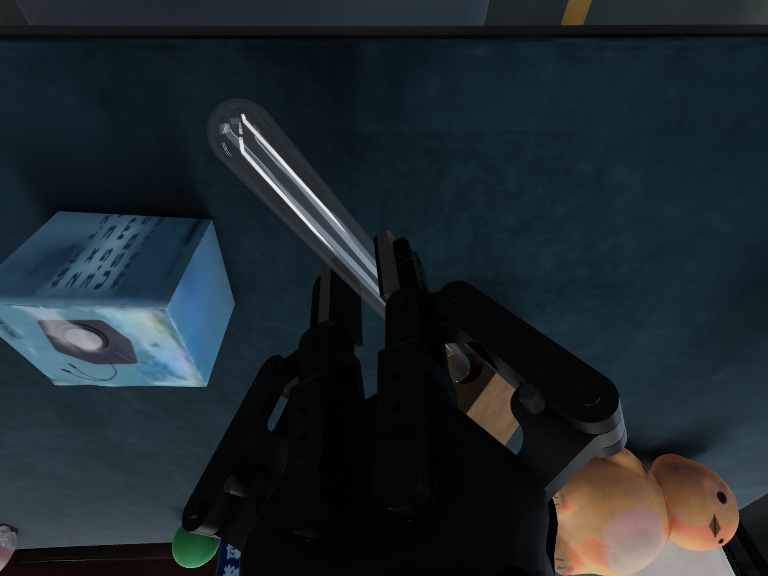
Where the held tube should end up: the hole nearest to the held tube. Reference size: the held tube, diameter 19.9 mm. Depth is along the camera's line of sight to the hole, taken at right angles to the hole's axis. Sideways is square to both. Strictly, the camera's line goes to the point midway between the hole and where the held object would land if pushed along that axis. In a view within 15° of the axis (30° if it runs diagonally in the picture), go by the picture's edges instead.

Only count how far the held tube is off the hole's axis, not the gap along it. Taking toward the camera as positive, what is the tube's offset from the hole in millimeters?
5.1 mm

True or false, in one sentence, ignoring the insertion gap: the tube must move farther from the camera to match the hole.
True, it must move farther from the camera.

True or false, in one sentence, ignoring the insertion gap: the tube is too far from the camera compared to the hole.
False, it is not too far from the camera.

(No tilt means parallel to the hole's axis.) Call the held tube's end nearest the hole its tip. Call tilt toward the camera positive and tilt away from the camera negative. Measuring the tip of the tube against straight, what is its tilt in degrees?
-10°

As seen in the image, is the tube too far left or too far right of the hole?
Too far left

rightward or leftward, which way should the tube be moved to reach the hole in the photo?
rightward

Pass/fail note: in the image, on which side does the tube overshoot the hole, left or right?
Left
